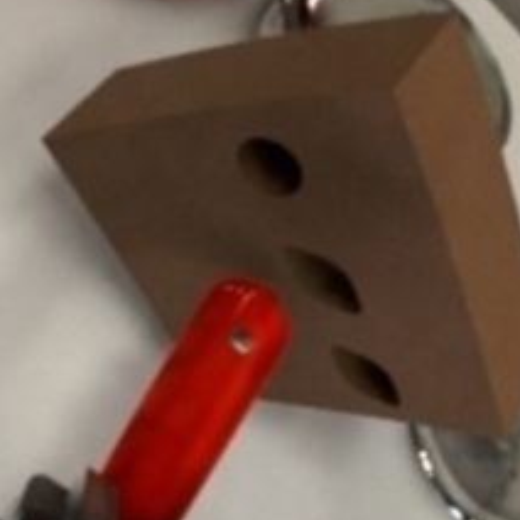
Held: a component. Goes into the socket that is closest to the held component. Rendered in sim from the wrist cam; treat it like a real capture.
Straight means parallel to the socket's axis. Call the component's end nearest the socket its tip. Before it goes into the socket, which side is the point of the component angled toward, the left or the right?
It's angled toward the left.
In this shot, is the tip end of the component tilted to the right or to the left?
It's tilted to the left.
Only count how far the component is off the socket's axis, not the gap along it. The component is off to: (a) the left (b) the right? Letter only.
a
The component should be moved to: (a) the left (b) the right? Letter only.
b
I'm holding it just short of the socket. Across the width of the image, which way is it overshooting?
To the left.
